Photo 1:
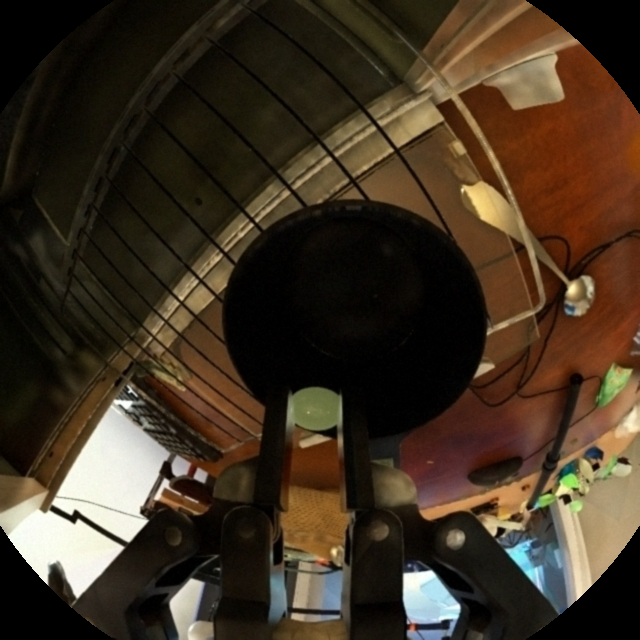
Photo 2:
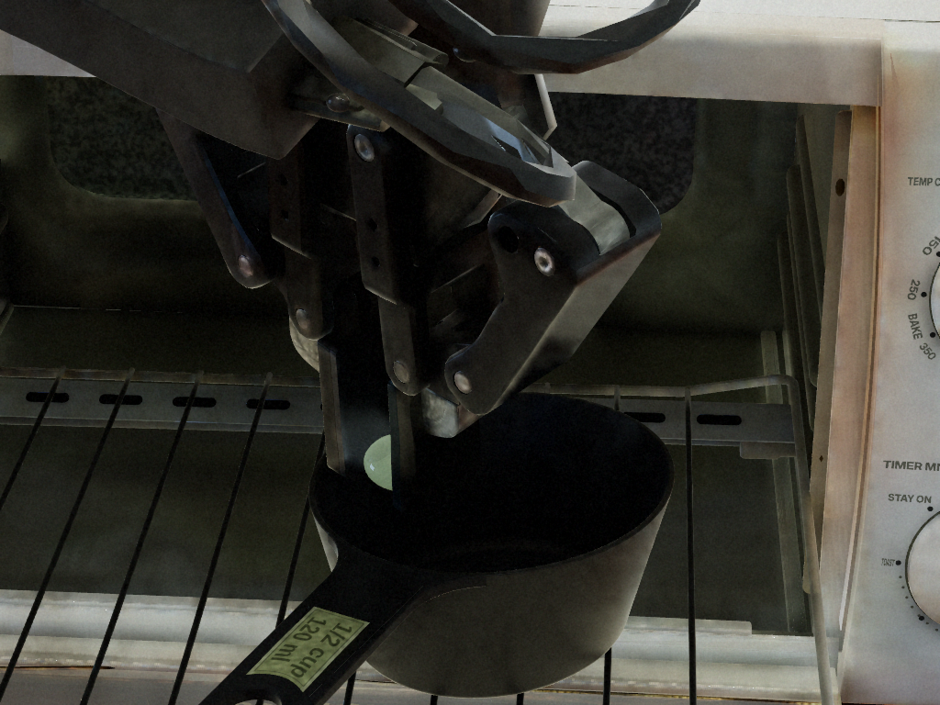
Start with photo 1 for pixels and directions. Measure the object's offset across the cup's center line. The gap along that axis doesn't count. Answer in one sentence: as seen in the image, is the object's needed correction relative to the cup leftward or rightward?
Its needed correction is rightward.

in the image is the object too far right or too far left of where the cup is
too far left

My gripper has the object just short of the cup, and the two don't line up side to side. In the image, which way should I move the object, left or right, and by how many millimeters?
Right, 12.2 mm

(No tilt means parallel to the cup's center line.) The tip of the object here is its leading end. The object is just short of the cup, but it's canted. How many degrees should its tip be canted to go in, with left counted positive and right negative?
-5.0°

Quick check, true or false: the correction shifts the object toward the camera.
True

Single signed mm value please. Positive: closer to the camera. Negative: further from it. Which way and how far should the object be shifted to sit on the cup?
17.5

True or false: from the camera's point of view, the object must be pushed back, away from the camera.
False
